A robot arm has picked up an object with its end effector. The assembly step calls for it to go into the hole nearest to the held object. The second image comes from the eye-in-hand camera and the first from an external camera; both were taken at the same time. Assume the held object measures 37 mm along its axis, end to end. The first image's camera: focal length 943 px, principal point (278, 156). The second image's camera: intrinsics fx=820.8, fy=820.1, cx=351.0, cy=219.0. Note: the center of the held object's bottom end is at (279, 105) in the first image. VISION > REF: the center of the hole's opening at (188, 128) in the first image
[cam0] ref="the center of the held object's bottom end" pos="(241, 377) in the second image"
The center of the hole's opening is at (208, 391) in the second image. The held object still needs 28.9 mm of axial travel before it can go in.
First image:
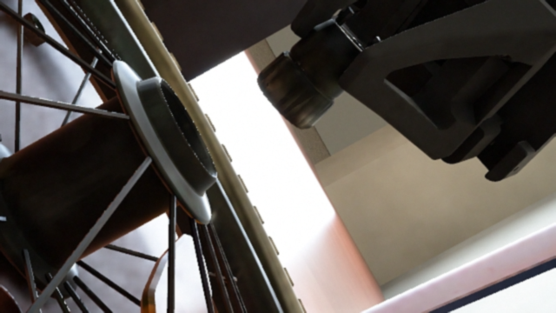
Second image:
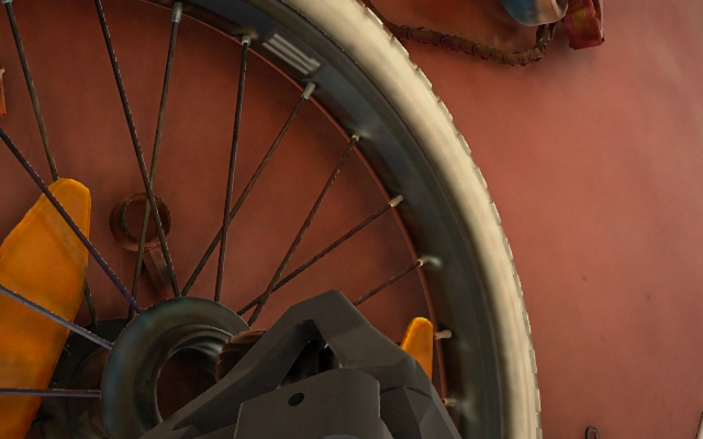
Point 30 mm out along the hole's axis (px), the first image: (270, 82)
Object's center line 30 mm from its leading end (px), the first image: (349, 40)
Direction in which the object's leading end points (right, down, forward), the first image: [-0.72, 0.66, 0.21]
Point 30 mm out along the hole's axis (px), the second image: (266, 385)
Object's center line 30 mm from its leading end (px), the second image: (333, 366)
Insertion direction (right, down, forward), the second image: [-0.65, 0.21, 0.73]
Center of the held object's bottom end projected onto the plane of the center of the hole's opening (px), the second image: (186, 383)
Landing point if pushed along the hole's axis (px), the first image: (200, 149)

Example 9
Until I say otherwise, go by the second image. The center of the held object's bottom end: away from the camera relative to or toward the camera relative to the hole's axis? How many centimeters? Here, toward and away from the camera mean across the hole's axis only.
Toward, 0.74 cm

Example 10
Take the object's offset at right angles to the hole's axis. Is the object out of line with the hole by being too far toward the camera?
Yes

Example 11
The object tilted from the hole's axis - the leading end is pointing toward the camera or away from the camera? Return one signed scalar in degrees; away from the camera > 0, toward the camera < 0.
-16

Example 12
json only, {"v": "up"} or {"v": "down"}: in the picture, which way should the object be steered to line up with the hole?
{"v": "down"}

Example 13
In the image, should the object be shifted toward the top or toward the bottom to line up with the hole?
Toward the bottom

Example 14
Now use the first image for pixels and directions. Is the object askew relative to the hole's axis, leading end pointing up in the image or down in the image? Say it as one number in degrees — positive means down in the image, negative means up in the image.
+14
